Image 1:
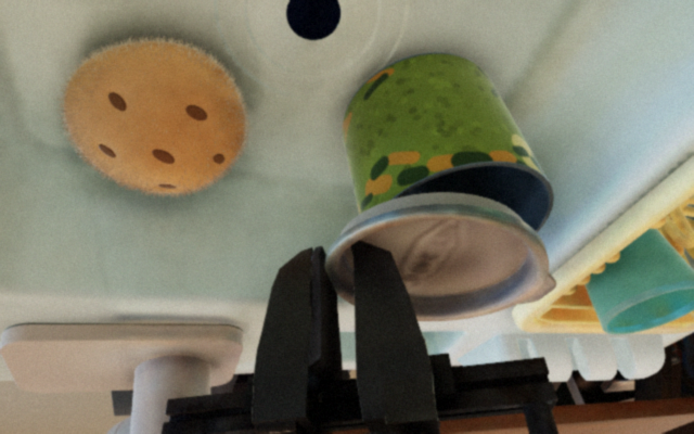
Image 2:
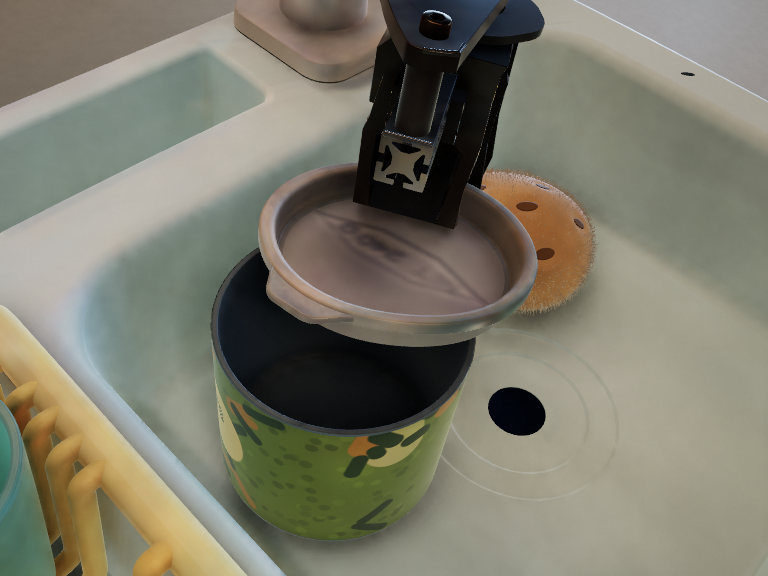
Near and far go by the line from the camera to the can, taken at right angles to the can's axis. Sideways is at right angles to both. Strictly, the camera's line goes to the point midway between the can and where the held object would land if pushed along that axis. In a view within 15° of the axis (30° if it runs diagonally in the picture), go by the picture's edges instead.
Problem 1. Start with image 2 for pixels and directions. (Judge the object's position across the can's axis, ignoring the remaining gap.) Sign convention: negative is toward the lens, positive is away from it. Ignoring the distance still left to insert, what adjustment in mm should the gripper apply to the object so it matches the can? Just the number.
-10.2
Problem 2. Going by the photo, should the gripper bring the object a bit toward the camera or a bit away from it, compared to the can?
A bit toward the camera, 10.2 mm.
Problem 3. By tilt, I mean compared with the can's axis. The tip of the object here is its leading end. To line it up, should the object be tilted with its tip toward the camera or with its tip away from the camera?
Tilt it 11.2° with its tip away from the camera.
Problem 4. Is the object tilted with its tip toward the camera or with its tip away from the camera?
It's tilted 11.2° with its tip toward the camera.
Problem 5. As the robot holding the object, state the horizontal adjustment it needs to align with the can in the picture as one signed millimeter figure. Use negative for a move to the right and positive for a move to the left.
+9.3 mm
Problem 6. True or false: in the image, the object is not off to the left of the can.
True
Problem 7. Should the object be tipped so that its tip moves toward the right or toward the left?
Its tip should move toward the right.
